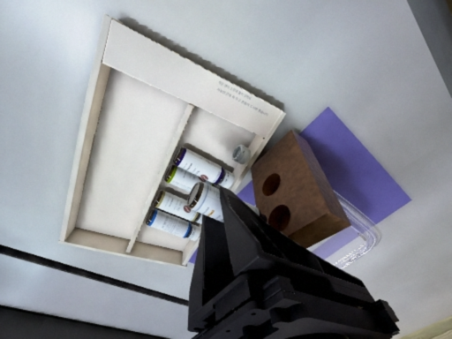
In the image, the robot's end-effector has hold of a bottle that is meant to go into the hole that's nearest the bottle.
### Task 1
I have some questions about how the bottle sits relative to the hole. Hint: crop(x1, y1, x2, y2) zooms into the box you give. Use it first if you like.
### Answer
crop(170, 130, 340, 300)
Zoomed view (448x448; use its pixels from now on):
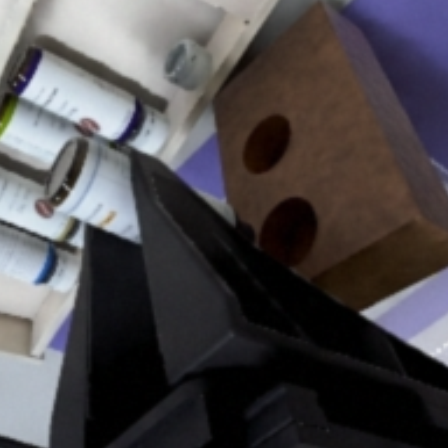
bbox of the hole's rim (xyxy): [258, 197, 317, 271]
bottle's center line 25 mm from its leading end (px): (180, 220)
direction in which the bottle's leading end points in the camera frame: [0.83, 0.43, 0.34]
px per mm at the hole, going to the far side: 1.9
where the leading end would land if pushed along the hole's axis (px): (268, 260)
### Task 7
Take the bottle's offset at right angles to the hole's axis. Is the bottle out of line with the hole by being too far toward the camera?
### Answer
No
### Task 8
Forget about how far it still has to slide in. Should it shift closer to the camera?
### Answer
Yes
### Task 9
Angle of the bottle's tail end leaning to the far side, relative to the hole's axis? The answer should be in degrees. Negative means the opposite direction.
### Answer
+2.9
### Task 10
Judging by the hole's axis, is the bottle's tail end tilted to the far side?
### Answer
yes
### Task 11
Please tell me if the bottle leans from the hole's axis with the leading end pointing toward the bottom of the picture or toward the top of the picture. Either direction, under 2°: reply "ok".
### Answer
ok
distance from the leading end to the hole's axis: 12 mm
